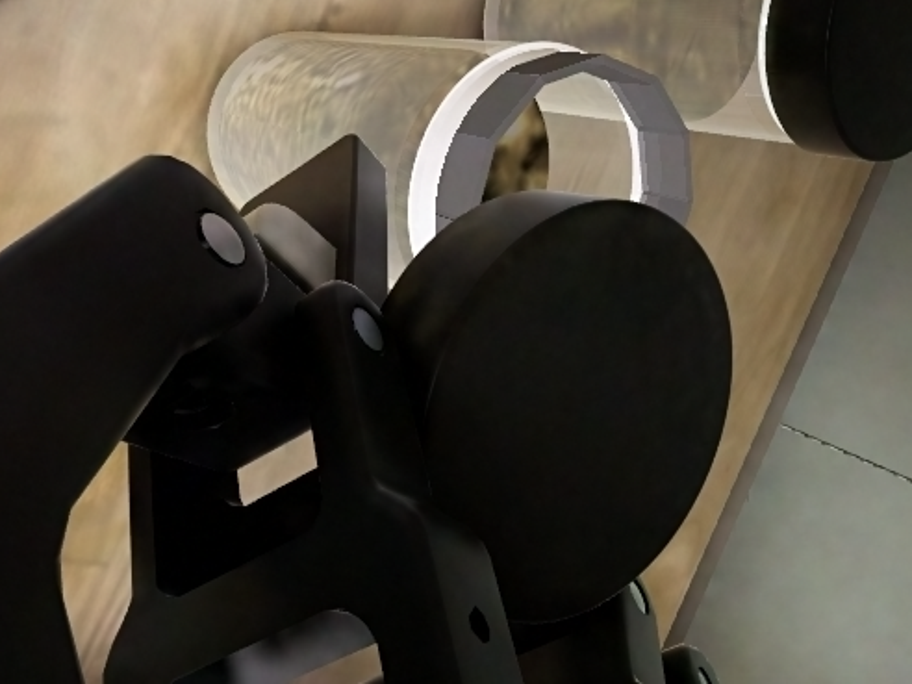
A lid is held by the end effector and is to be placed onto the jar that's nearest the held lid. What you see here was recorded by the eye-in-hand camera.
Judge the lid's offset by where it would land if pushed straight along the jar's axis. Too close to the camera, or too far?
Too close.

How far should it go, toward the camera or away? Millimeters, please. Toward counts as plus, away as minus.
-14.1 mm

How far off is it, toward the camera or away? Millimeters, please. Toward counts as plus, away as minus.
+14.1 mm

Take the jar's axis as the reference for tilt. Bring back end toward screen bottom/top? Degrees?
Toward screen bottom, 5.1°

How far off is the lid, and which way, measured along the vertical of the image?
25.9 mm toward the bottom

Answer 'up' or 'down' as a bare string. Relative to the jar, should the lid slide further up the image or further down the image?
up
